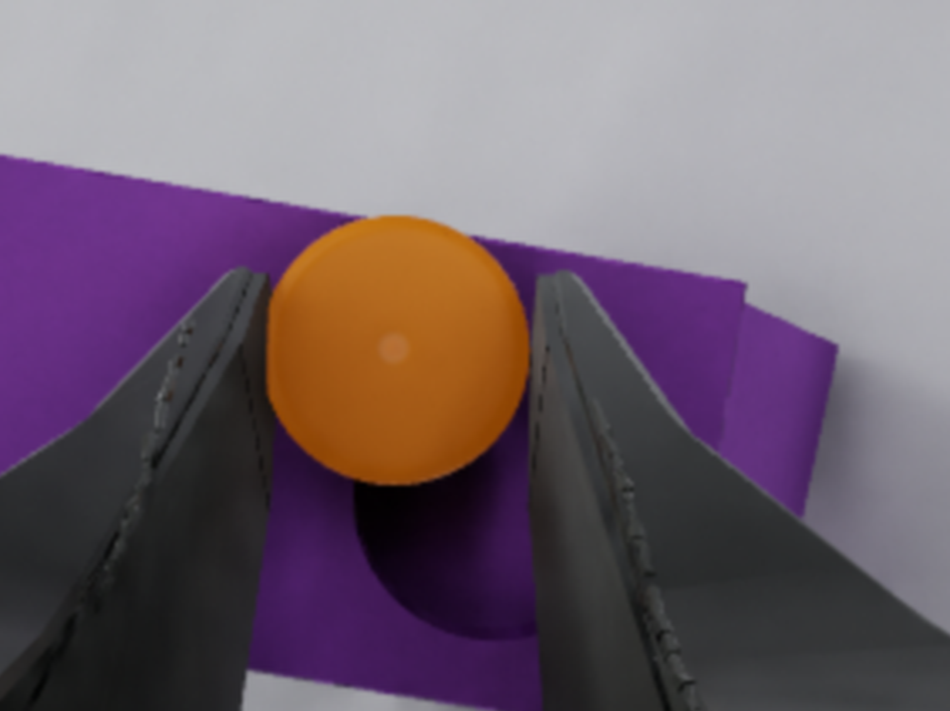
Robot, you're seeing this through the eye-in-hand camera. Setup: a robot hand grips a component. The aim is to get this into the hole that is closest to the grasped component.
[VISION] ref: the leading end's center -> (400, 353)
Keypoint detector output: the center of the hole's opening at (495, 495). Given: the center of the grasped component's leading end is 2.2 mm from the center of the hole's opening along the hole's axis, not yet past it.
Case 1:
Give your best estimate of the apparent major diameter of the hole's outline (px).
289

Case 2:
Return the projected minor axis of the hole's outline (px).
284

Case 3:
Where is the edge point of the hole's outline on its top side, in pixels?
(495, 352)

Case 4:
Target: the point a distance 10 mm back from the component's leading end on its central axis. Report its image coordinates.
(394, 348)

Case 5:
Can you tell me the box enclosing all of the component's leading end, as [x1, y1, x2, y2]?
[273, 226, 528, 482]

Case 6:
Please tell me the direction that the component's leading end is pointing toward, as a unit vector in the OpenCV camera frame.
[0.02, 0.12, 0.99]

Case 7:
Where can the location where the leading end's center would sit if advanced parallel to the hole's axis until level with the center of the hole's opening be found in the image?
(400, 352)

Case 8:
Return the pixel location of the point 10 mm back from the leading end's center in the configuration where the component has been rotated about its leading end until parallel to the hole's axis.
(400, 355)

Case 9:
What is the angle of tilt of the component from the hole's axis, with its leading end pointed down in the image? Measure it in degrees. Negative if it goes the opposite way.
+3

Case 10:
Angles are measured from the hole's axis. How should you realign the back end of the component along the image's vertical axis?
Tilt it down

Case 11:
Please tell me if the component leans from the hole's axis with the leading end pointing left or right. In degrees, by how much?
3° right

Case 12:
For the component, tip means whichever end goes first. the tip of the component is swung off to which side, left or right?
right

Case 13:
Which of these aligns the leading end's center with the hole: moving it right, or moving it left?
right

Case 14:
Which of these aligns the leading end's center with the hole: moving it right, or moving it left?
right

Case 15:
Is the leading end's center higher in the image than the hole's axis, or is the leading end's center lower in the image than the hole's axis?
higher

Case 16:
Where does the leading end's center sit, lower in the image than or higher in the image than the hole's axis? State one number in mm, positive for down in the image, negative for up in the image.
-12

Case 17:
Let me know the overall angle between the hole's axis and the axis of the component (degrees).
4
